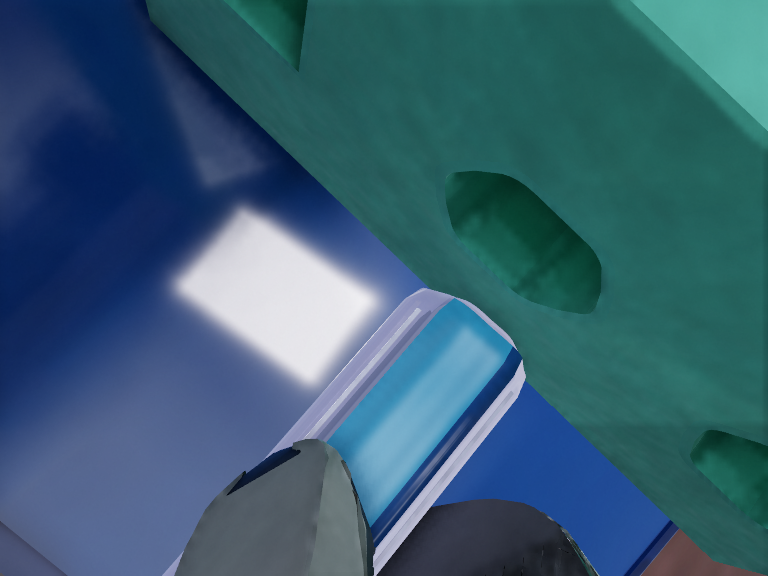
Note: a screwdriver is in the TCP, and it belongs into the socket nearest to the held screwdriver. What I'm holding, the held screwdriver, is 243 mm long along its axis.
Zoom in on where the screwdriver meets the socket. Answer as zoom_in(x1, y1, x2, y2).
zoom_in(320, 50, 760, 490)
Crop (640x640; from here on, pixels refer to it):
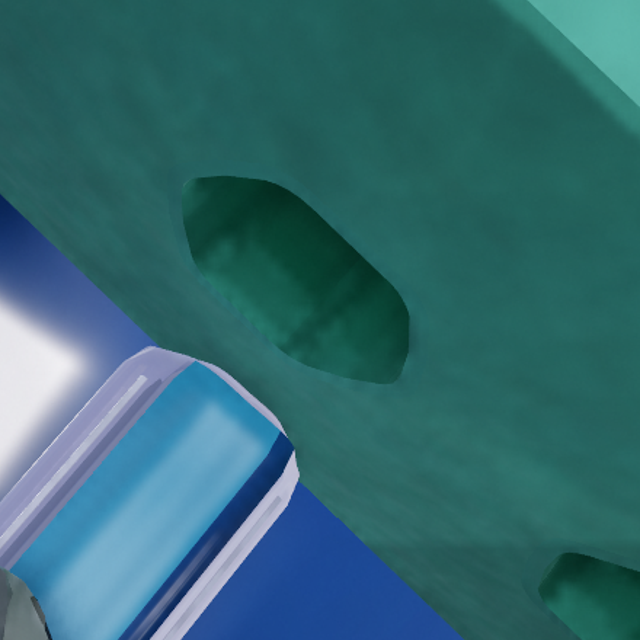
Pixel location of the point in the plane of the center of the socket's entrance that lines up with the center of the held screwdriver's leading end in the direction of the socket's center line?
(284, 341)
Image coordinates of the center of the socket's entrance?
(288, 283)
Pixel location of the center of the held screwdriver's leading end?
(233, 398)
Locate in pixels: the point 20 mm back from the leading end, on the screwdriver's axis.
(113, 542)
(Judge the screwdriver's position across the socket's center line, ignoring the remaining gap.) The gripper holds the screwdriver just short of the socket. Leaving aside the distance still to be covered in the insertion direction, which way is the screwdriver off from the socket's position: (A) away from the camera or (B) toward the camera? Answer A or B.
A
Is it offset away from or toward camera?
Away
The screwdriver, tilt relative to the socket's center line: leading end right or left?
left
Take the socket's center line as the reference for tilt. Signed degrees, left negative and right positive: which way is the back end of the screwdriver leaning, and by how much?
+2°
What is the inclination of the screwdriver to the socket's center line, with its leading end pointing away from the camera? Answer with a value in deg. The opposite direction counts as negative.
-4
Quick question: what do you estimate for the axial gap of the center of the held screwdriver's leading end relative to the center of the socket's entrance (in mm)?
9.0
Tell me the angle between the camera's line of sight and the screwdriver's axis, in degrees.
74
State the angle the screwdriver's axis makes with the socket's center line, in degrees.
4
